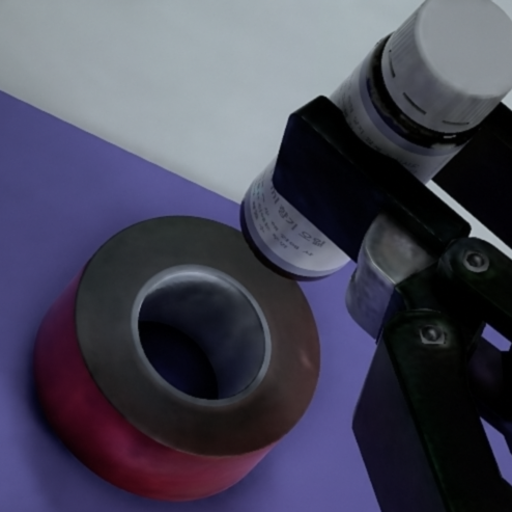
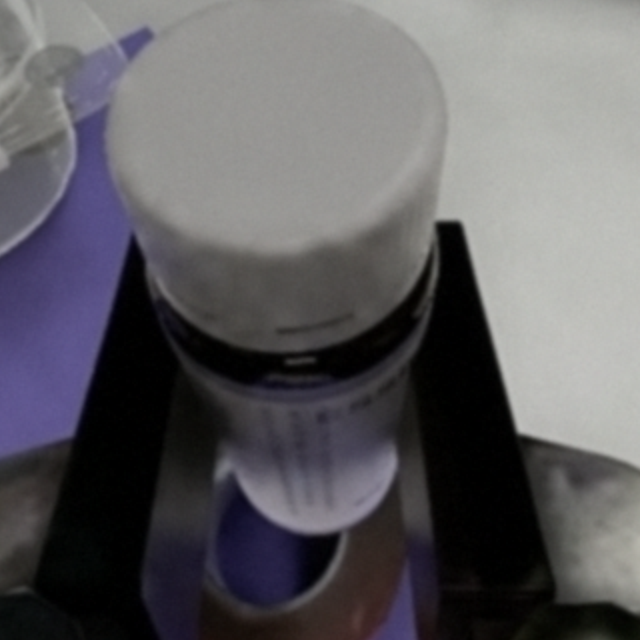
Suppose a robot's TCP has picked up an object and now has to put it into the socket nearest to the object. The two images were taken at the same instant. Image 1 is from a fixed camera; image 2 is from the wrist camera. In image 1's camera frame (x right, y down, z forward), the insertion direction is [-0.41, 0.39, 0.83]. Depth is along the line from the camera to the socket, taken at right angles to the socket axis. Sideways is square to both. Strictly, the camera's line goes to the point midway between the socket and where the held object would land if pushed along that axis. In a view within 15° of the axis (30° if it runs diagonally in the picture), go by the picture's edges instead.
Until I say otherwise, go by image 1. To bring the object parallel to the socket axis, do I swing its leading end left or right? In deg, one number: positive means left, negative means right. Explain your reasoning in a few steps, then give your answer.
Leading end at [293, 228]
50 mm back along its center line: [404, 111]
If it were straight, that would be at [404, 110]
The difference has a component of 0.8 px right
At about 5.64 px/mm, that's 0.8 / 5.64 = 0.1 mm
Its back end leans asin(0.1 / 50) = 0° that way
So: 0
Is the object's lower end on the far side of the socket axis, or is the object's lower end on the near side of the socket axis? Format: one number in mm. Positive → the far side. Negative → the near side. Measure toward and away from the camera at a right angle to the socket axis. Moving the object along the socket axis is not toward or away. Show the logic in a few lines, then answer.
Leading end at [293, 228], socket at [202, 334]
Gap along the axis ≈ 33.1 mm
Pushed straight in, it lands at [227, 298]
Its miss has a component of 43.1 px to the far side
Scale that way ≈ 4.28 px/mm
Offset = 43.1 / 4.28 = 10.1 mm
So: 10.1
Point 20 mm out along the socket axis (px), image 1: [241, 293]
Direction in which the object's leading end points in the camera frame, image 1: [-0.41, 0.39, 0.83]
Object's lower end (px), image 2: [315, 453]
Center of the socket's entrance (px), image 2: [269, 522]
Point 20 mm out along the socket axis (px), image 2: [258, 496]
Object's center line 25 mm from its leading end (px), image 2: [308, 394]
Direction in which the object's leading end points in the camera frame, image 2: [0.07, 0.56, 0.82]
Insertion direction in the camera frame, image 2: [0.07, 0.56, 0.82]
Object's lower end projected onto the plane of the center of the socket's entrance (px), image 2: [321, 503]
